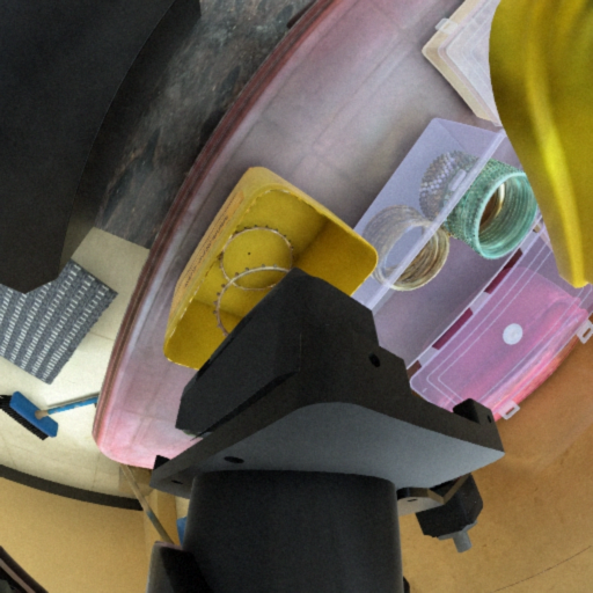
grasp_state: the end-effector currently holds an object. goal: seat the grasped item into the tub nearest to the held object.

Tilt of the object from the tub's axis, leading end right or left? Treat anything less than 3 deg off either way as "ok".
right
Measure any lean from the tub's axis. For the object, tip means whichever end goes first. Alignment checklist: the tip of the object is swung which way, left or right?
right
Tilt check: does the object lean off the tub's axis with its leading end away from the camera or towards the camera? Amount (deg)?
away, 5 deg
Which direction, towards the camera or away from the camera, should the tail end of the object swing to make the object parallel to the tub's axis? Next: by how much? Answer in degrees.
away, 5 deg
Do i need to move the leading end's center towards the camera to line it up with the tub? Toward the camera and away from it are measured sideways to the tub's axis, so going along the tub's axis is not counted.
no
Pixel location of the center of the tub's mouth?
(265, 309)
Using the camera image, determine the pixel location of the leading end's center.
(267, 311)
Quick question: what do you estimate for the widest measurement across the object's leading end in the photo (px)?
107 px
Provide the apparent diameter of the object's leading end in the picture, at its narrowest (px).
87 px
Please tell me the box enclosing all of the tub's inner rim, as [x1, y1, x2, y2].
[159, 179, 382, 385]
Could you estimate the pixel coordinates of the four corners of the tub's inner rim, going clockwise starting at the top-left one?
(270, 179), (382, 257), (264, 385), (159, 356)
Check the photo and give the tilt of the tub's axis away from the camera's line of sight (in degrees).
41 deg
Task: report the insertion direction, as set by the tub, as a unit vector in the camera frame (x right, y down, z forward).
[-0.25, -0.60, 0.76]
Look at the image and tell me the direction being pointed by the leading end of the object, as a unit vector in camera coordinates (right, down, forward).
[-0.14, -0.55, 0.82]
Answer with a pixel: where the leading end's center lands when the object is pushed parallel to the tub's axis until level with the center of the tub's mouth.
(264, 301)
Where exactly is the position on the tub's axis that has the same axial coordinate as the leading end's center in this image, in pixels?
(268, 318)
